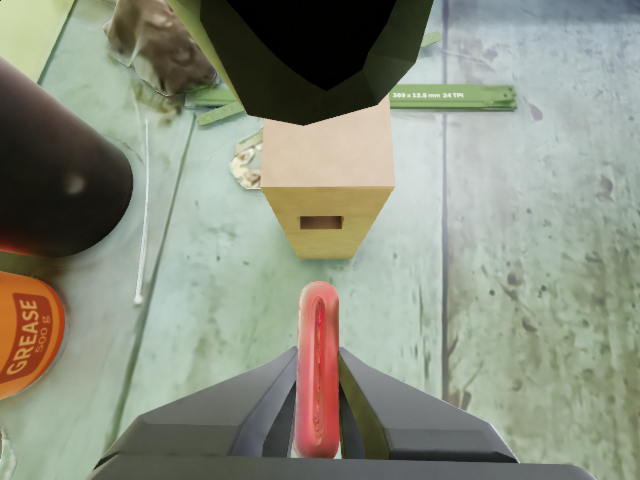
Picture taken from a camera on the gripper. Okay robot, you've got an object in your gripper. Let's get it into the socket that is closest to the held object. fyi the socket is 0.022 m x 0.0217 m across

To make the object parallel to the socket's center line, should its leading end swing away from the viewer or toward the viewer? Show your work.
Leading end at (320, 284)
50 mm back along its center line: (317, 410)
If it were straight, that would be at (320, 406)
The difference has a component of 5.0 px toward the viewer
At about 0.9 px/mm, that's 5.0 / 0.9 = 5.6 mm
Its rear end leans asin(5.6 / 50) = 6° that way, so its leading end points away from the viewer
Final answer: toward
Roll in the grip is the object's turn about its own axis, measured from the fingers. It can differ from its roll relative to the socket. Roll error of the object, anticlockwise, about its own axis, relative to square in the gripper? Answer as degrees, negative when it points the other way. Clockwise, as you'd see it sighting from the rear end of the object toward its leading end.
4
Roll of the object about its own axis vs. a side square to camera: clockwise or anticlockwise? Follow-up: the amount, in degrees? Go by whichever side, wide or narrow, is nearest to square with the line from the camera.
anticlockwise, 4 deg
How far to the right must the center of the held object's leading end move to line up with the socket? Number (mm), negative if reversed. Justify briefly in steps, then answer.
Leading end at (320, 284), socket at (320, 223)
Gap along the axis ≈ 29.7 mm
Pushed straight in, it lands at (320, 222)
Its miss has a component of 0.3 px to the left
Scale that way ≈ 2.05 px/mm
Offset = 0.3 / 2.05 = 0.1 mm
Final answer: 0.1
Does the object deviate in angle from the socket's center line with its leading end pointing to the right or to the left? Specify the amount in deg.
right, 1 deg
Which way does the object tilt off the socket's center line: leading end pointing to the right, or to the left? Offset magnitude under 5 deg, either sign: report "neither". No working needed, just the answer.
neither
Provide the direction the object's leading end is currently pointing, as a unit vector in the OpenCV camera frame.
[0.02, -0.94, 0.35]
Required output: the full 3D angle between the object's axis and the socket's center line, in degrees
6 deg
